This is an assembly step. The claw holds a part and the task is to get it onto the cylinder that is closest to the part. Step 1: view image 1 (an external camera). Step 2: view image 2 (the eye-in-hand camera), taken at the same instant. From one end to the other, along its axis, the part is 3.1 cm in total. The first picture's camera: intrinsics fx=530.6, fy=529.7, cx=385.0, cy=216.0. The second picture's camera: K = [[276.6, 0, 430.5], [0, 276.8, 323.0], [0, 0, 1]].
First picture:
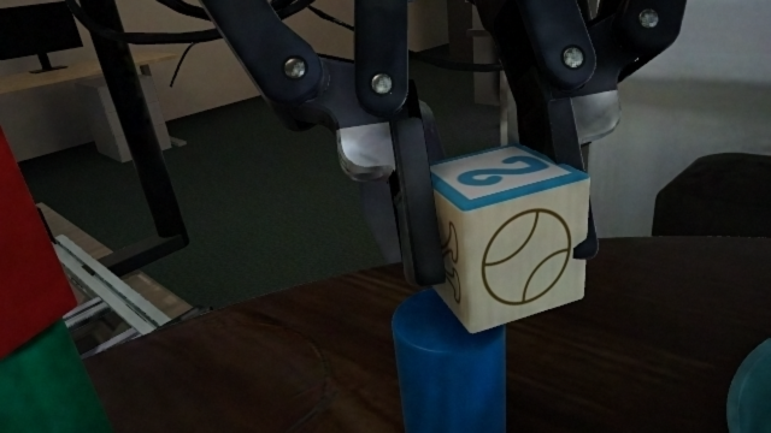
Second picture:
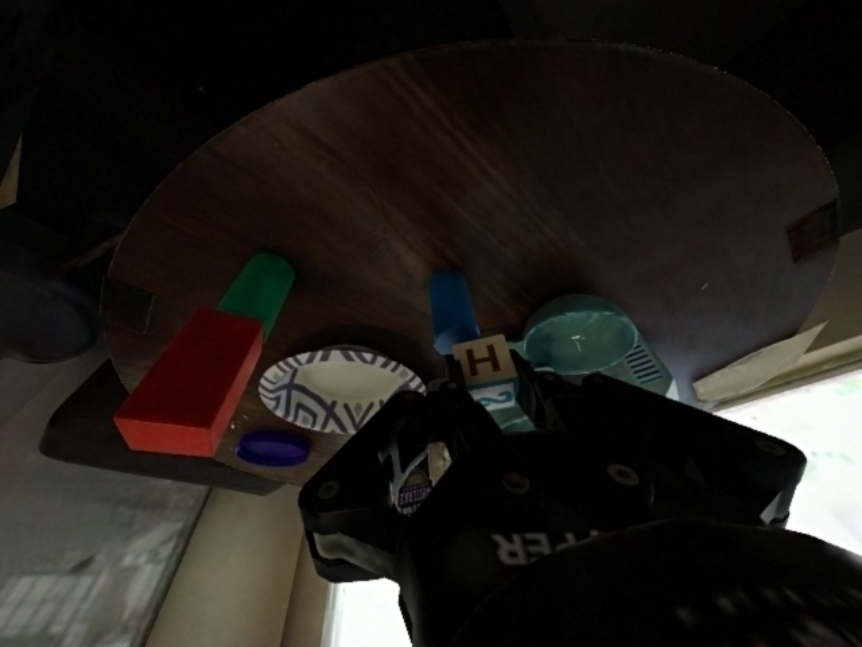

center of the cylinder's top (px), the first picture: [447, 315]
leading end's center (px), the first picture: [497, 286]
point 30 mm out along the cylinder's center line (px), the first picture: [440, 212]
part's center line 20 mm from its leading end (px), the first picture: [495, 214]
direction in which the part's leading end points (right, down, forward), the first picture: [0.11, 0.90, 0.42]
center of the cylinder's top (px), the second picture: [457, 343]
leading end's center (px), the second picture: [480, 353]
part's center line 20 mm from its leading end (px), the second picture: [487, 381]
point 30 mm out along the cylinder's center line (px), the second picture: [465, 384]
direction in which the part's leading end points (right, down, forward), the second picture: [-0.07, -0.70, 0.71]
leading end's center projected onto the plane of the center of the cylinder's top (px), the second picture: [477, 343]
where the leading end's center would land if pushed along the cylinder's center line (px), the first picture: [497, 313]
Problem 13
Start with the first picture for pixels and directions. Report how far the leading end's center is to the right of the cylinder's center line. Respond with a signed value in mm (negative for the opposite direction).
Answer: 12.9
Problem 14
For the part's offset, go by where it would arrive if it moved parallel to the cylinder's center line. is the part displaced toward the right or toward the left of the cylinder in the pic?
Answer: toward the right
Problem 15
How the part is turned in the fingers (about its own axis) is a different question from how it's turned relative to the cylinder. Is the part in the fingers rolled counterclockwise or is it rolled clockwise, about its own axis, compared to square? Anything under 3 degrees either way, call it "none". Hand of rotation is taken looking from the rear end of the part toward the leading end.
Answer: counterclockwise
